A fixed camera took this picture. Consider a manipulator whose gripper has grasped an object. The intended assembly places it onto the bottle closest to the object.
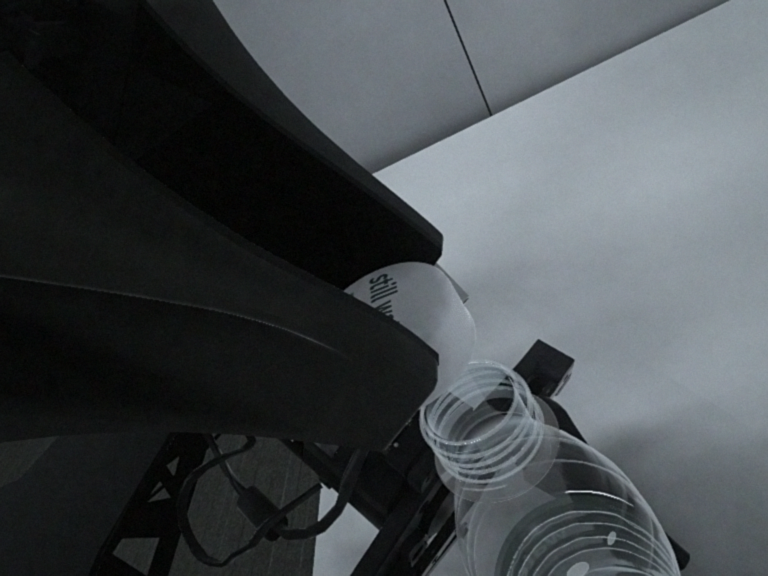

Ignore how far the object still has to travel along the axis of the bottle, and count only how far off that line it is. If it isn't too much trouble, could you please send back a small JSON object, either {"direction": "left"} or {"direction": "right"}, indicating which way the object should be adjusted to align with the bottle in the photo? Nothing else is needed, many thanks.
{"direction": "right"}
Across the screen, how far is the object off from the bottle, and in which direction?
6.6 mm to the left
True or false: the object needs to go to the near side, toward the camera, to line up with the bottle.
False
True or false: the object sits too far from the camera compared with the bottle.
False
